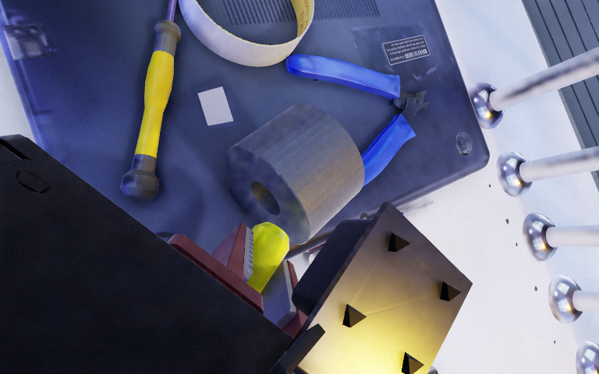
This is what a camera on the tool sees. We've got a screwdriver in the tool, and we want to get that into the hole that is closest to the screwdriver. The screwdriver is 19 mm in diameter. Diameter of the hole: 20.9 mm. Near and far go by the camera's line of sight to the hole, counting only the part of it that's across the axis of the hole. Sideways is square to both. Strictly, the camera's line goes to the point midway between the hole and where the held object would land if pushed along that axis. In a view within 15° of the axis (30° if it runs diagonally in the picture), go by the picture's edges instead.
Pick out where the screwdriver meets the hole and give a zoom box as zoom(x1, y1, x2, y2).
zoom(220, 120, 390, 290)
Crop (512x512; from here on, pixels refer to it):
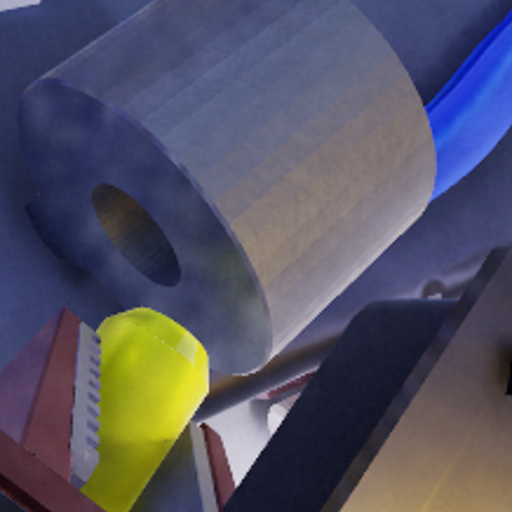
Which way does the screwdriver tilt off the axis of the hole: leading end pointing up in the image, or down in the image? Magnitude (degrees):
up, 13°
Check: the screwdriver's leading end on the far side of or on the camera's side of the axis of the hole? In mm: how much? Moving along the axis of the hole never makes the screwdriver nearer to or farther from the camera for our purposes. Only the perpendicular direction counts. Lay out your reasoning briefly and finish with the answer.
Leading end at (171, 333), hole at (135, 236)
Gap along the axis ≈ 9.6 mm
Pushed straight in, it lands at (215, 294)
Its miss has a component of 23.3 px towards the camera
Scale that way ≈ 2.37 px/mm
Offset = 23.3 / 2.37 = 9.8 mm
Answer: camera's side, 9.8 mm
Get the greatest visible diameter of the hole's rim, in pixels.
128 px
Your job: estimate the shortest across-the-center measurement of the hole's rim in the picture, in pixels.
47 px
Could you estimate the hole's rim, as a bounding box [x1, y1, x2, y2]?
[91, 183, 180, 286]
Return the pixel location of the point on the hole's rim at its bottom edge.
(176, 285)
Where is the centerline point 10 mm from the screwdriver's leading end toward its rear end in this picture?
(133, 387)
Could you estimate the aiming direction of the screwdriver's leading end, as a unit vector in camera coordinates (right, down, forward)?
[0.52, -0.74, 0.41]
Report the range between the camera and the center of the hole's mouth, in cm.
17.3 cm
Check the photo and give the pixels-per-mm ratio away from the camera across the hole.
2.3
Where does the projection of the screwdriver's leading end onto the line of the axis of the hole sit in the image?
(91, 271)
